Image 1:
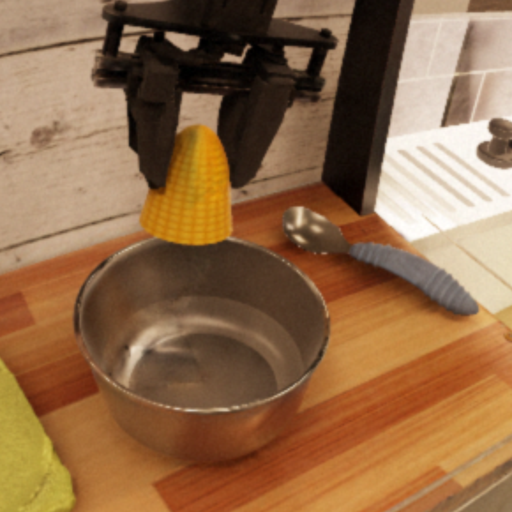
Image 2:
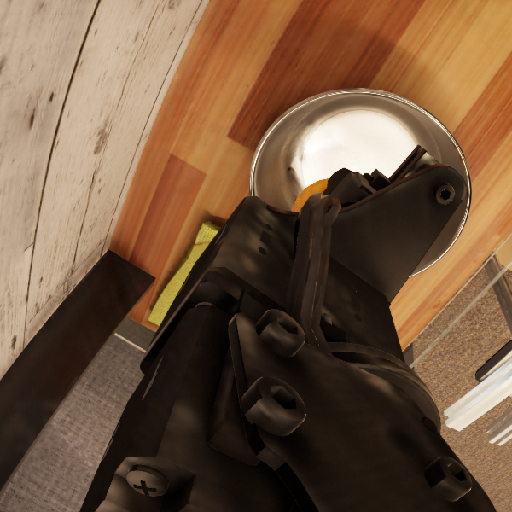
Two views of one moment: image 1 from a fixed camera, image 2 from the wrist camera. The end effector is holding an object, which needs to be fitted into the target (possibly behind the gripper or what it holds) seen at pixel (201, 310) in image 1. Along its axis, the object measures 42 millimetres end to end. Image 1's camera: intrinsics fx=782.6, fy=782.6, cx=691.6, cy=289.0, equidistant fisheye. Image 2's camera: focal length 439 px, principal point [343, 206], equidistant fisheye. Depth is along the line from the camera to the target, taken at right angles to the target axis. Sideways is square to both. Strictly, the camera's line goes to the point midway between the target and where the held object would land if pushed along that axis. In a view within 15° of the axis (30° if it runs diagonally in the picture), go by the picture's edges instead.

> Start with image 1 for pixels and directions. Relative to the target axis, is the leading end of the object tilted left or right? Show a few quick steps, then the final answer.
Leading end at [185, 223]
30 mm back along its center line: [196, 153]
If it were straight, that would be at [188, 159]
The difference has a component of 7.2 px right
At about 2.41 px/mm, that's 7.2 / 2.41 = 3.0 mm
Its back end leans asin(3.0 / 30) = 6° that way, so its leading end points left
Final answer: Left

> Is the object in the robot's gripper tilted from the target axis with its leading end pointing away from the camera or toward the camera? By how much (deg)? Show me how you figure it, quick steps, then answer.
Leading end at [185, 223]
30 mm back along its center line: [196, 153]
If it were straight, that would be at [188, 159]
The difference has a component of 7.2 px away from the camera
At about 1.25 px/mm, that's 7.2 / 1.25 = 5.8 mm
Its back end leans asin(5.8 / 30) = 11° that way, so its leading end points toward the camera
Final answer: Toward, 11°

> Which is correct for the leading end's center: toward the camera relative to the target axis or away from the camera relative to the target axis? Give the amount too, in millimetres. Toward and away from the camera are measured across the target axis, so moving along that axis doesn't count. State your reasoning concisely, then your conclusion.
Image 1: leading end at [185, 223], target at [201, 310]
Image 2: leading end at [335, 222], target at [360, 197]
Let g be the gap along the axis, d the offset away from image 1's camera, and s the offset to the right in image 1
s ≈ -7.2 mm
In image 1 it looks 34.8 mm out along the axis: 0.77 g + 0.64 d + 0.01 s = 34.8
In image 2 it looks 11.2 mm out along the axis: 0.41 g - 0.78 d - 0.47 s = 11.2
Solving: g = 37.3 mm, d = 9.6 mm
Final answer: Away, 9.6 mm
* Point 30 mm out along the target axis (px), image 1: [201, 252]
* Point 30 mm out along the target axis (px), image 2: [360, 224]
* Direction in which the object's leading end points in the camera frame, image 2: [0.05, -0.23, 0.97]
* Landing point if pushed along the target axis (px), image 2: [339, 189]
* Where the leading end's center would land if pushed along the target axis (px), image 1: [185, 295]
